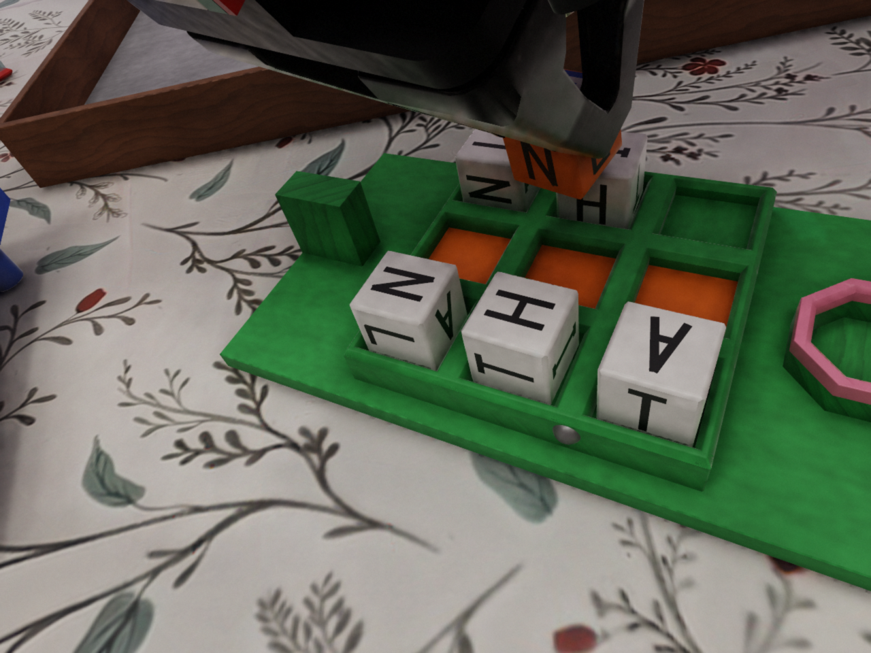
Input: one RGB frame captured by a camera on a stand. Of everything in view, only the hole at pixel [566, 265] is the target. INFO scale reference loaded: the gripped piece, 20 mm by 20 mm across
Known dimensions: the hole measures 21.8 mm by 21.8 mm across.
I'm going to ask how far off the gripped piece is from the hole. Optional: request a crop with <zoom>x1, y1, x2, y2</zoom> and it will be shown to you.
<zoom>400, 110, 690, 400</zoom>
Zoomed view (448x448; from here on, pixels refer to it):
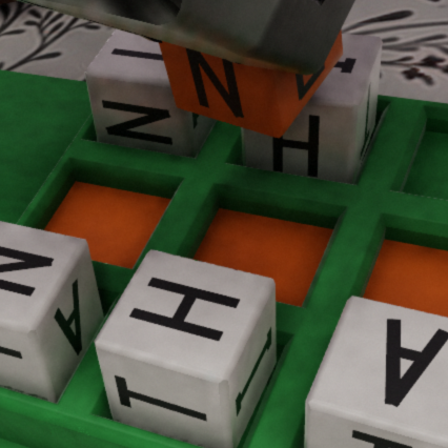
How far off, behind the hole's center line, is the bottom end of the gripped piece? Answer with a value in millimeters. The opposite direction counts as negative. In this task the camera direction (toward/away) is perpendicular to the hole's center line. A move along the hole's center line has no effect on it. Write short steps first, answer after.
Bottom at (258, 83), hole at (256, 240)
Gap along the axis ≈ 21.5 mm
Pushed straight in, it lands at (260, 184)
Its miss has a component of 56.2 px away from the viewer
Scale that way ≈ 4.0 px/mm
Offset = 56.2 / 4.0 = 14.0 mm
Final answer: 14.0
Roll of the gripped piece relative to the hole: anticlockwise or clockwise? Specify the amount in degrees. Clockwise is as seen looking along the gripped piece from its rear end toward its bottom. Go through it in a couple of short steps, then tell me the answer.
Across its bottom, its midline runs from (206, 68) to (314, 98)
Matched to the hole, that would run from (199, 78) to (320, 87)
So it's rolled about 13° clockwise
Final answer: 13° clockwise
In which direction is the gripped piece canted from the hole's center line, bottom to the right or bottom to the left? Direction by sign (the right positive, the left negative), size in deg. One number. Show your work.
Bottom at (258, 83)
10 mm back along its center line: (249, 34)
If it were straight, that would be at (257, 28)
The difference has a component of 7.6 px to the left
At about 6.74 px/mm, that's 7.6 / 6.74 = 1.1 mm
Its rear end leans asin(1.1 / 10) = 6° that way, so its bottom points to the right
Final answer: 6
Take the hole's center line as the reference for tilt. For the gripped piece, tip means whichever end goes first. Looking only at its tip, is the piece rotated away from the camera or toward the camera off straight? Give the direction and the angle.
Away from the camera, 7°
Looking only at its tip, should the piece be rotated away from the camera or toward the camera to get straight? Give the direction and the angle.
Toward the camera, 7°
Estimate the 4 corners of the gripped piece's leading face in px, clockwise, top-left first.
(238, 28), (346, 54), (280, 143), (172, 110)
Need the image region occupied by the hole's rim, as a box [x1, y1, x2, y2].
[165, 183, 346, 306]
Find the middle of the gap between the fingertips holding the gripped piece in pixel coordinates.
(260, 15)
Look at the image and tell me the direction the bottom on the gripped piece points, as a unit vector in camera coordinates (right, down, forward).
[0.30, 0.53, 0.79]
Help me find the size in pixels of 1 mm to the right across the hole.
6.1
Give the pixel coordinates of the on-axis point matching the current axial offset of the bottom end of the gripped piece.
(253, 139)
